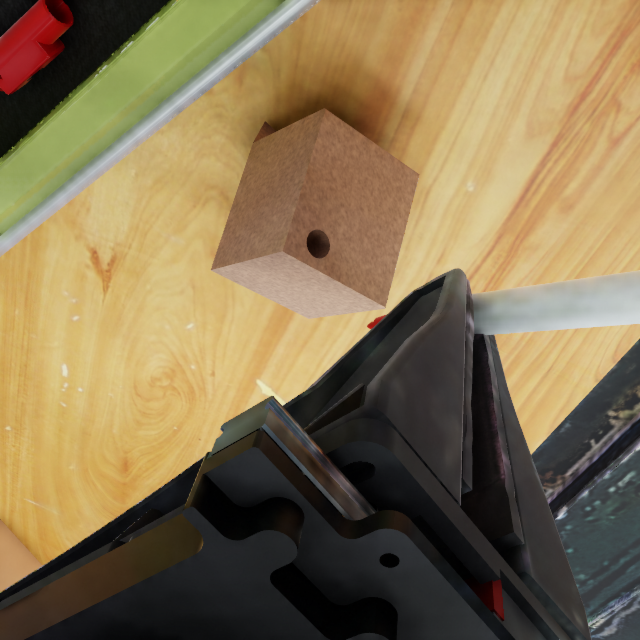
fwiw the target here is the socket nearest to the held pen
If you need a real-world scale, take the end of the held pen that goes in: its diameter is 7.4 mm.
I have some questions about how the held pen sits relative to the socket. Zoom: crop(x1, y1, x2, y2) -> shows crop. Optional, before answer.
crop(170, 180, 510, 520)
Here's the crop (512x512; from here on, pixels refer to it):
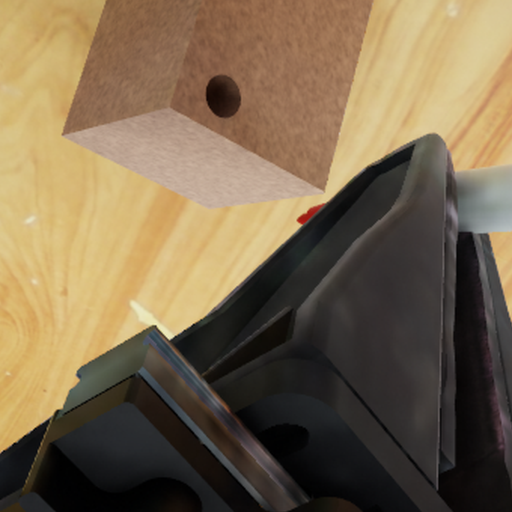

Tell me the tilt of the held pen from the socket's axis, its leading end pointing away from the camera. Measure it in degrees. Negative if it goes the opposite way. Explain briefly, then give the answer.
Leading end at (298, 220)
30 mm back along its center line: (409, 208)
If it were straight, that would be at (420, 207)
The difference has a component of 9.7 px towards the camera
At about 4.34 px/mm, that's 9.7 / 4.34 = 2.2 mm
Its tail end leans asin(2.2 / 30) = 4° that way, so its leading end points away from the camera
Answer: +4

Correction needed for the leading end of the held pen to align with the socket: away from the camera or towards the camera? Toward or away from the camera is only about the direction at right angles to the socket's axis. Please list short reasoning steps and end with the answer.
Leading end at (298, 220), socket at (223, 96)
Gap along the axis ≈ 8.6 mm
Pushed straight in, it lands at (269, 223)
Its miss has a component of 22.7 px away from the camera
Scale that way ≈ 4.19 px/mm
Offset = 22.7 / 4.19 = 5.4 mm
Answer: towards
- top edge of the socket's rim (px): (219, 74)
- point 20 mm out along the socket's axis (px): (293, 78)
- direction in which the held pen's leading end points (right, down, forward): [-0.54, 0.07, 0.84]
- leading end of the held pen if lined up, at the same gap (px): (252, 88)
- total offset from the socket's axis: 25.4 mm
